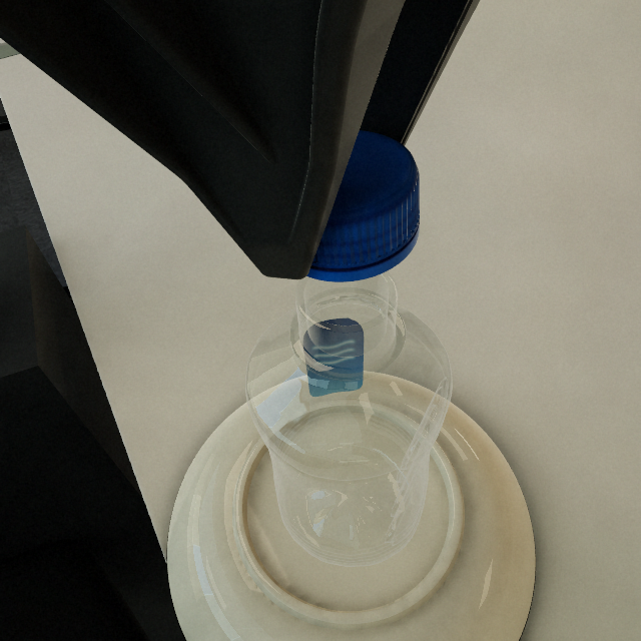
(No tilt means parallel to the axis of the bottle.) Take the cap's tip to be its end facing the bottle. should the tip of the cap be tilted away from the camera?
yes
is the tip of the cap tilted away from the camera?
no
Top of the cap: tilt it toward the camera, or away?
Toward
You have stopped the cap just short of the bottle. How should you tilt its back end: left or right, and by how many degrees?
Right, 4°
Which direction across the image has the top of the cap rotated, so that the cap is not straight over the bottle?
Left
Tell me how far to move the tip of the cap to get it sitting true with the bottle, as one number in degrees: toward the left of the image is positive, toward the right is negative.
4°
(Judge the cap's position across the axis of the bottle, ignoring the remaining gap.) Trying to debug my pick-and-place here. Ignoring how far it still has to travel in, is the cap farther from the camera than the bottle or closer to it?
Closer
